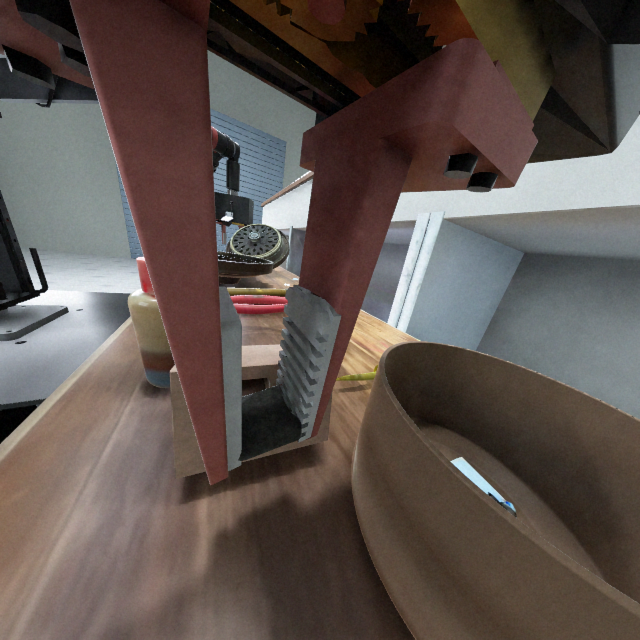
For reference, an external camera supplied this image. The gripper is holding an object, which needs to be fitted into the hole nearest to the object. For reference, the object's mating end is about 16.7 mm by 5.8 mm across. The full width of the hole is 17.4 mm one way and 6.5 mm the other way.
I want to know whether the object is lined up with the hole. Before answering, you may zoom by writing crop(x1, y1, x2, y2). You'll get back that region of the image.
crop(190, 330, 320, 460)
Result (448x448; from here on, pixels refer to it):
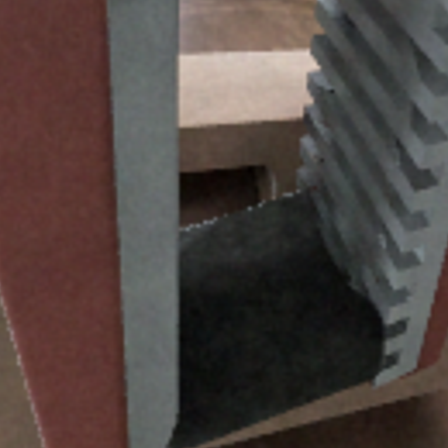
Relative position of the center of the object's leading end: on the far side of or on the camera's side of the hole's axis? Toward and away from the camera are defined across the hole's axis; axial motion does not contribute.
camera's side
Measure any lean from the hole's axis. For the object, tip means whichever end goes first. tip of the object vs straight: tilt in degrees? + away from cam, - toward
-6°
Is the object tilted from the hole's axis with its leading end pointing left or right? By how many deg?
left, 6 deg
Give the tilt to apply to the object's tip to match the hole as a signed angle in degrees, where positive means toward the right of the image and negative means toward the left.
+6°
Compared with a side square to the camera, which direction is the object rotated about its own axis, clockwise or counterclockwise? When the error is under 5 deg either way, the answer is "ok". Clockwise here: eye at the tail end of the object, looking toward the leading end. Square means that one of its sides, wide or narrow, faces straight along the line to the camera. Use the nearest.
clockwise
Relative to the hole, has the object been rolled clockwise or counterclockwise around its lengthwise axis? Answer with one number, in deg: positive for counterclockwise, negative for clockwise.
4
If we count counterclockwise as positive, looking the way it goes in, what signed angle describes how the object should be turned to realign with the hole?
-4°
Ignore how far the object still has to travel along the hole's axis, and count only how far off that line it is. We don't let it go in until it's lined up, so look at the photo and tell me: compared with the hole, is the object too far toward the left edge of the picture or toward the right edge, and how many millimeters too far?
Toward the right edge, 3 mm
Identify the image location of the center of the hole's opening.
[198, 197]
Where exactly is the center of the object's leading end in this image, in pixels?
[228, 225]
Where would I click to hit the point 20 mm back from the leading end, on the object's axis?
[277, 385]
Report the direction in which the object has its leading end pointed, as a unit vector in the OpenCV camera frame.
[-0.46, -0.26, 0.85]
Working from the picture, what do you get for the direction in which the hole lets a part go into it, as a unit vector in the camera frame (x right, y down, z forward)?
[-0.37, -0.18, 0.91]
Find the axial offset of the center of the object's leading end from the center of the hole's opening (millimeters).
11 mm
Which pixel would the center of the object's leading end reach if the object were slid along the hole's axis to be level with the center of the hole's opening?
[222, 174]
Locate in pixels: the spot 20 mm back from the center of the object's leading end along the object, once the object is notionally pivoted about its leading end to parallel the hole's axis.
[248, 373]
